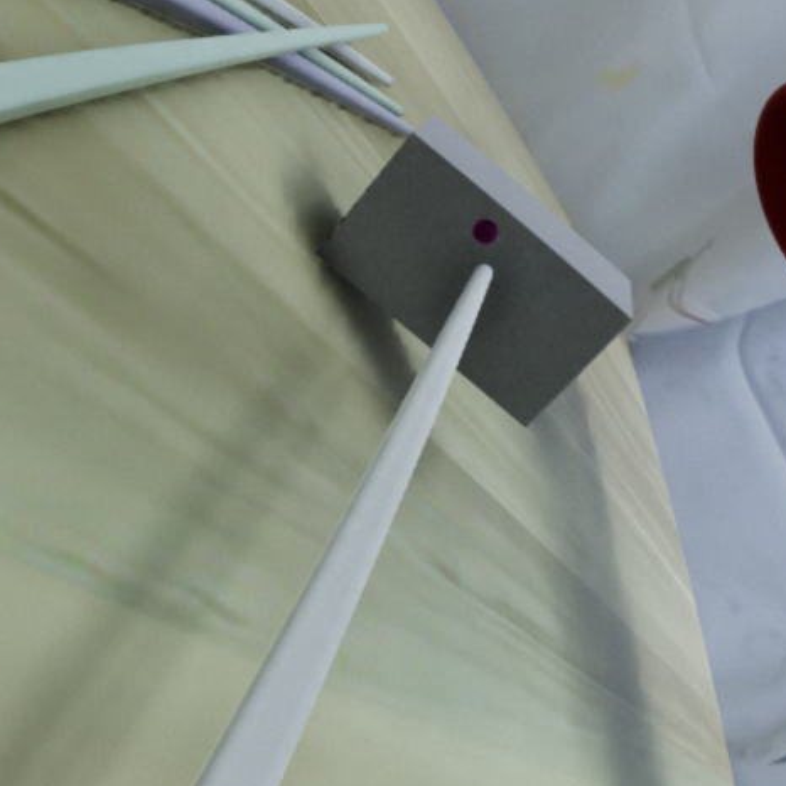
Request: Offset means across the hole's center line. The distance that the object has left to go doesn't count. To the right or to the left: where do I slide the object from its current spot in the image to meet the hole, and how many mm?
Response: To the left, 3.2 mm

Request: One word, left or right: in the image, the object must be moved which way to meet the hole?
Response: left

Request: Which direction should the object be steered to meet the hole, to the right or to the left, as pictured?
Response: It should be steered to the left.

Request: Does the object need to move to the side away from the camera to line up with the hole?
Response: No

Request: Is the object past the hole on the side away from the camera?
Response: Yes

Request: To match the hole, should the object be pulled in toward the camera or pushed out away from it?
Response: Pulled in
